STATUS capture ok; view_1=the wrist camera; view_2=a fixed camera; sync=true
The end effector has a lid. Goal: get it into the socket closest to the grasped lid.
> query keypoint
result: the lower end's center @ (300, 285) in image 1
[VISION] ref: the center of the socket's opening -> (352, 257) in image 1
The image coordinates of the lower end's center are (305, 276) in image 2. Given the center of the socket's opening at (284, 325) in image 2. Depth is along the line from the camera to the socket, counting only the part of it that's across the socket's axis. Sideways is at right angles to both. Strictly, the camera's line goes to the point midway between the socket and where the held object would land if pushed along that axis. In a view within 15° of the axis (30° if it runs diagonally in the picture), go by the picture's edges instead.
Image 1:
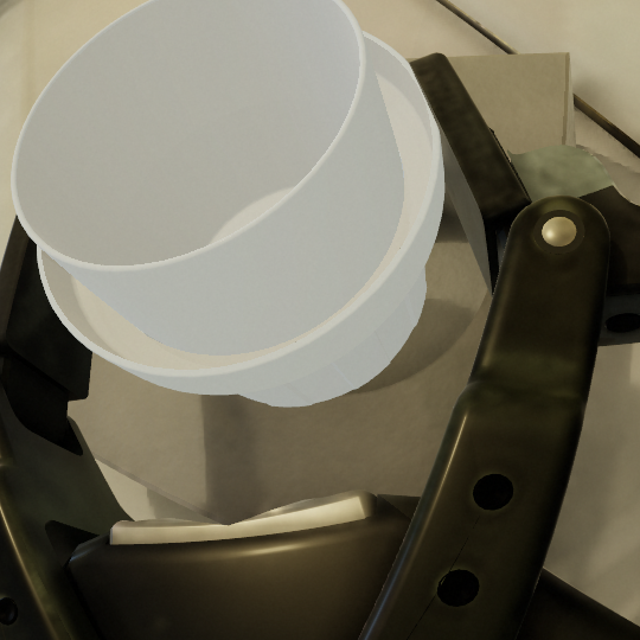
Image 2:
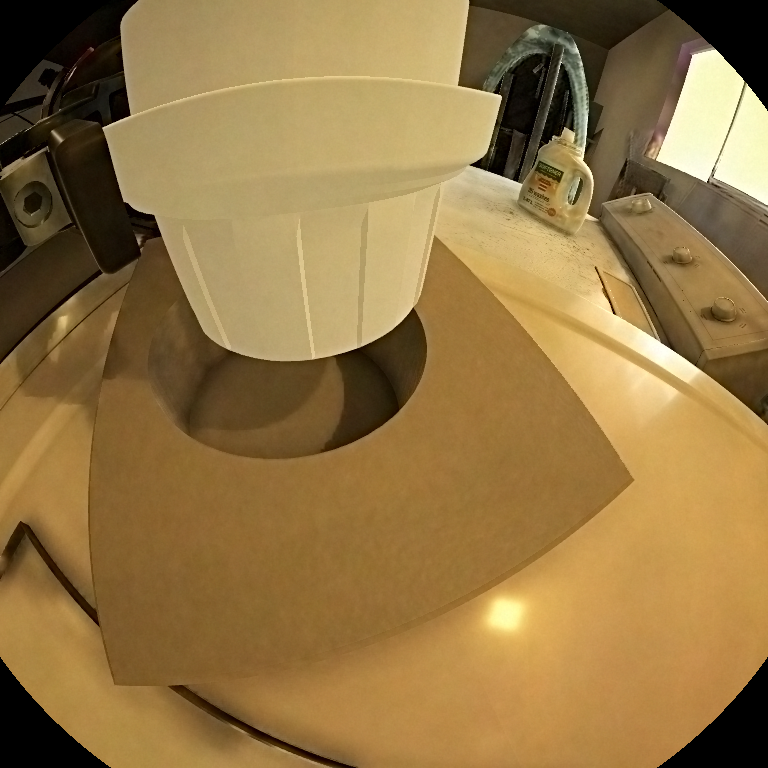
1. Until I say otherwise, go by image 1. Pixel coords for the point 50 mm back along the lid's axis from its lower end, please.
(210, 154)
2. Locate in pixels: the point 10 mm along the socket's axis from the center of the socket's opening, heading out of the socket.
(338, 237)
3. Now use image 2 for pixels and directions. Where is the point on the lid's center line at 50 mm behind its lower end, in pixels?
(293, 67)
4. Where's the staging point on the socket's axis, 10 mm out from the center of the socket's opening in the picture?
(282, 290)
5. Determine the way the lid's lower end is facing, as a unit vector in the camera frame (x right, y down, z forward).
[-0.07, 0.58, 0.81]
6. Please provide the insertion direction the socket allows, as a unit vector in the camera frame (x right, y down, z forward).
[-0.16, 0.62, 0.77]
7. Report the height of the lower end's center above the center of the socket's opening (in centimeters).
0.55 cm
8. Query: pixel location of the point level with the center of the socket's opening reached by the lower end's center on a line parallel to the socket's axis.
(305, 293)
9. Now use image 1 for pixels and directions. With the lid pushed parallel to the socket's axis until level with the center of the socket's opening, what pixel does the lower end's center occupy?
(308, 295)
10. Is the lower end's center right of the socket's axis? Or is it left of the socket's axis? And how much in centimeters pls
left, 1.36 cm
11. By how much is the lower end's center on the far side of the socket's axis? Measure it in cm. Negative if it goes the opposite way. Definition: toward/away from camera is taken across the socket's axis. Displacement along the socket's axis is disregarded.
-0.08
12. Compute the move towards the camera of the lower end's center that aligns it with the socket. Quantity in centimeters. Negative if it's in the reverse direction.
-0.08
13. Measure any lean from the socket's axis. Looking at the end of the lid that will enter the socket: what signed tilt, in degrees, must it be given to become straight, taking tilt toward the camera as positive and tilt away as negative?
4°
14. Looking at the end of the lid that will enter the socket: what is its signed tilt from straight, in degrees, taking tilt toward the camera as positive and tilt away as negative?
-4°
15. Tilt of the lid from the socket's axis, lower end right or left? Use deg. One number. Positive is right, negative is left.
-4
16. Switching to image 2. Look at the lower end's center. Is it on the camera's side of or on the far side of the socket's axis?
far side
